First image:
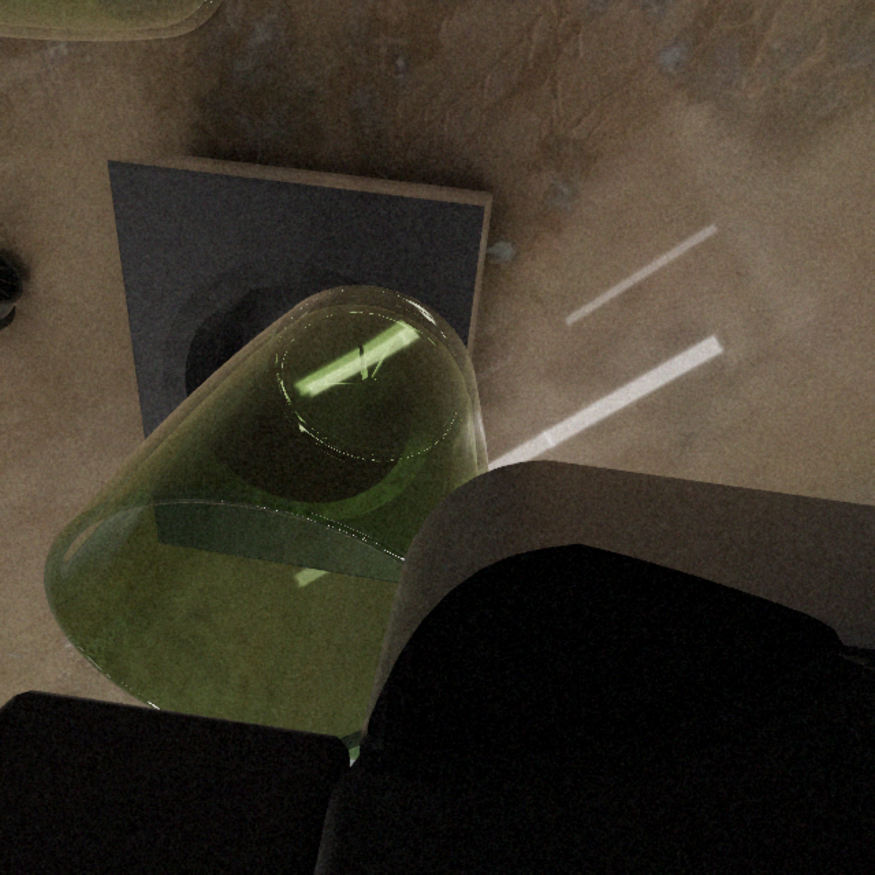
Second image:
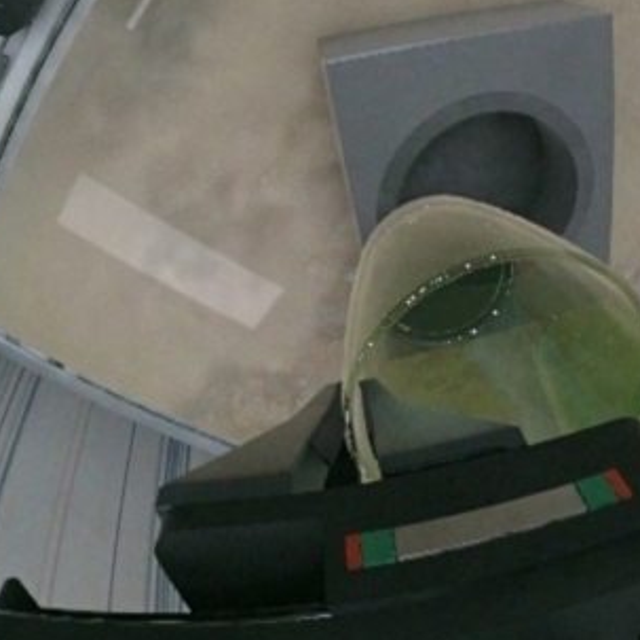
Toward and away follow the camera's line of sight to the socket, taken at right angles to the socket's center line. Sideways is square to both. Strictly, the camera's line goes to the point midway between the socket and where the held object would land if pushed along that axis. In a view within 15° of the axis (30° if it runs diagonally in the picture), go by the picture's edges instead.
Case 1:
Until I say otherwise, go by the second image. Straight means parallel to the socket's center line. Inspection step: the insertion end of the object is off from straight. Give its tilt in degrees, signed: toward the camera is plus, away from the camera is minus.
-12°
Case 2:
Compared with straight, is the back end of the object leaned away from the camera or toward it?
Toward the camera
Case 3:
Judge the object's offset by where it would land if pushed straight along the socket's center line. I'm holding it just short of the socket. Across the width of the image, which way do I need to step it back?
To the right.
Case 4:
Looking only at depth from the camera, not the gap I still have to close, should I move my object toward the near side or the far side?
Toward the near side.
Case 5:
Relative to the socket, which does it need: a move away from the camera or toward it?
toward
